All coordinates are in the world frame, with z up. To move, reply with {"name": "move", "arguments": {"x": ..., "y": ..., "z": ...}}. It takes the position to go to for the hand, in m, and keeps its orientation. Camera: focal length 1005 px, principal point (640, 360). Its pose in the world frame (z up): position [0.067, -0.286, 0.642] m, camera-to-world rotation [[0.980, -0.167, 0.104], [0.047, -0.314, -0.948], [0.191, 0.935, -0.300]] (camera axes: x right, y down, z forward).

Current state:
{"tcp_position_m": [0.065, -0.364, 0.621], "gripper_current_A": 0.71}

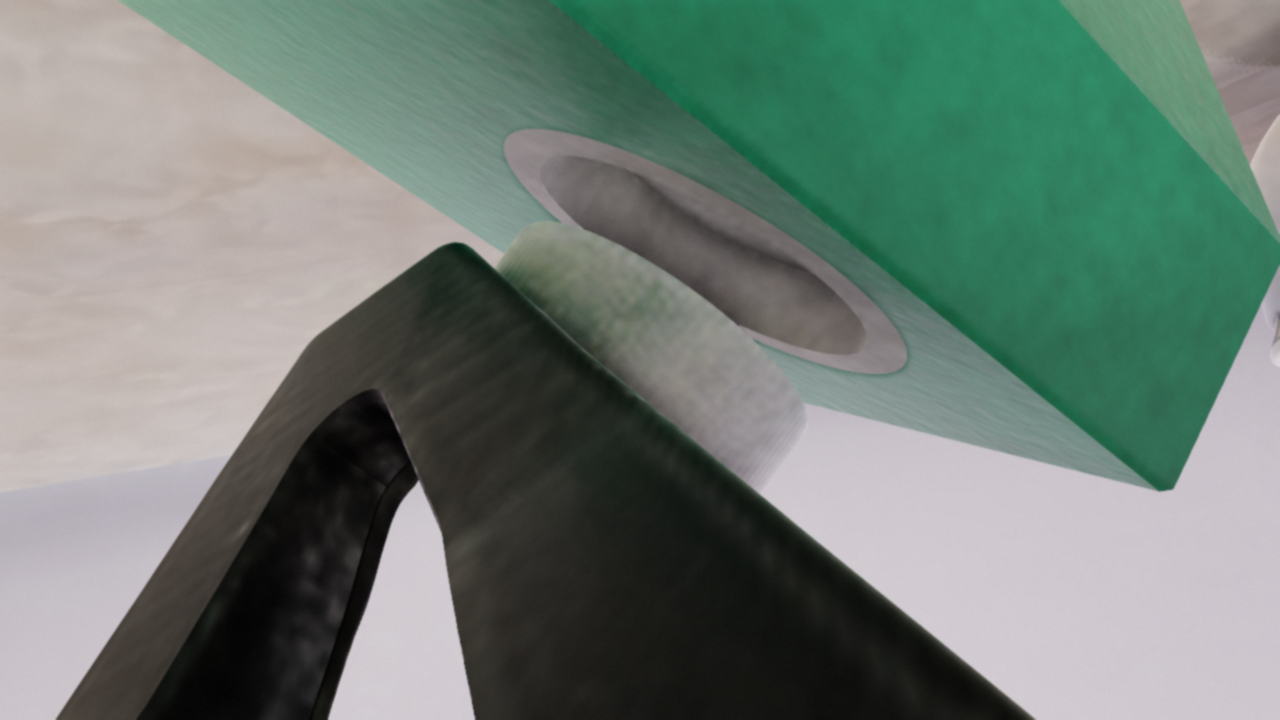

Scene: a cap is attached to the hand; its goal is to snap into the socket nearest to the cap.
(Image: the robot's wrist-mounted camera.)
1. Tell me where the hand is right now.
[0.065, -0.364, 0.621]
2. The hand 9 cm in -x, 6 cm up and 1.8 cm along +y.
{"name": "move", "arguments": {"x": -0.025, "y": -0.346, "z": 0.681}}
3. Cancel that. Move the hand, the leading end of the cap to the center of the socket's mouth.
{"name": "move", "arguments": {"x": 0.069, "y": -0.363, "z": 0.616}}
